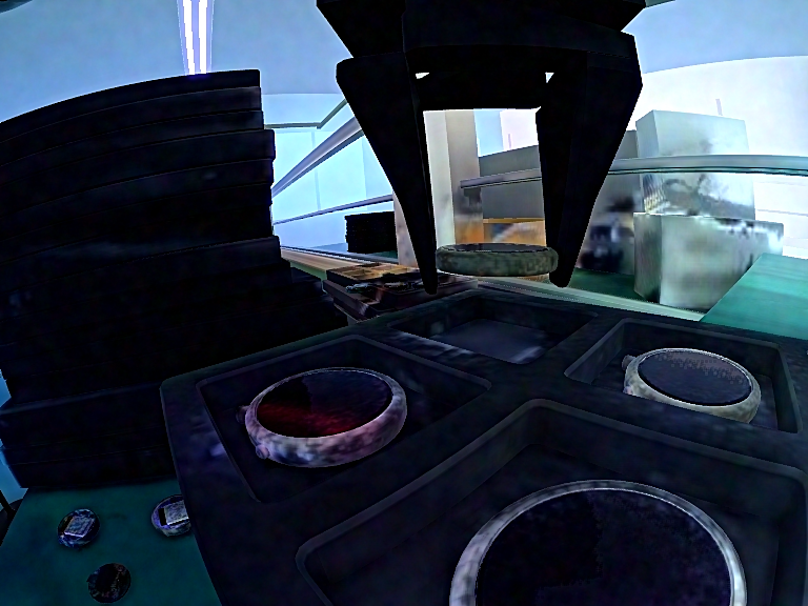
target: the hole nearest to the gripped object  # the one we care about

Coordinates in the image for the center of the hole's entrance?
[494, 319]
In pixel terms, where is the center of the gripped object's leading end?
[495, 269]
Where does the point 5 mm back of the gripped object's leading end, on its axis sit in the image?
[495, 256]
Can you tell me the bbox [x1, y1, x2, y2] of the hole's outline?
[382, 294, 599, 365]
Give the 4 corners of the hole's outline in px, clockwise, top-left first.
[382, 324], [478, 294], [599, 313], [524, 365]
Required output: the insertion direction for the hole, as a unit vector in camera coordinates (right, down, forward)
[0.08, 0.97, 0.24]
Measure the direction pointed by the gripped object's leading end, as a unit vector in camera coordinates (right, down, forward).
[0.04, 0.97, 0.24]
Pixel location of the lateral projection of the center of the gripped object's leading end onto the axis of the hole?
[493, 267]
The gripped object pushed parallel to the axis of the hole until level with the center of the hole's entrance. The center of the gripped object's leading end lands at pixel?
[497, 323]
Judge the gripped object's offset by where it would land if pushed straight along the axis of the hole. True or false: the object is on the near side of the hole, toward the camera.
True
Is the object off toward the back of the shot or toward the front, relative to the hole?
Toward the front
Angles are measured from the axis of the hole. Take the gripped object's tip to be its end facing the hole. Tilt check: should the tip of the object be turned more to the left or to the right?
right
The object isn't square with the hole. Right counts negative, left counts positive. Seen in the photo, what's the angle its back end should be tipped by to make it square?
2°
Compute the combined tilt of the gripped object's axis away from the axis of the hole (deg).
3 degrees
